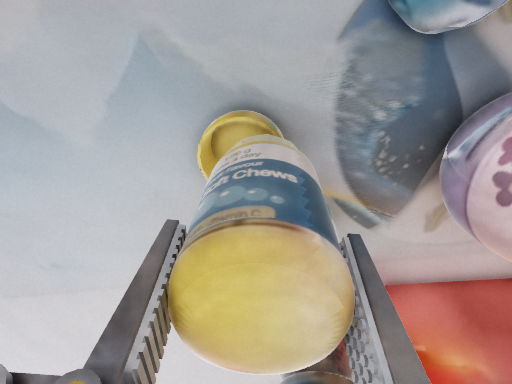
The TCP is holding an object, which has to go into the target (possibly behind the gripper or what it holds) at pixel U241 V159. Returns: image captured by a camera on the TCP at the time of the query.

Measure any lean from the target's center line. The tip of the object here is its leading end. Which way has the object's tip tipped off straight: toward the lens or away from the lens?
Away from the lens, by 6°.
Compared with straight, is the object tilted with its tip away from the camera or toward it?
It's tilted with its tip away from the camera.
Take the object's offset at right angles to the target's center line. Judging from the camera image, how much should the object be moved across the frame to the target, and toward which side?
15 mm toward the left
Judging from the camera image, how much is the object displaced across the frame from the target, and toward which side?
15 mm toward the right
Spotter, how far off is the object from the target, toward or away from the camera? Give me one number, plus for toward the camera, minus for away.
+2 mm
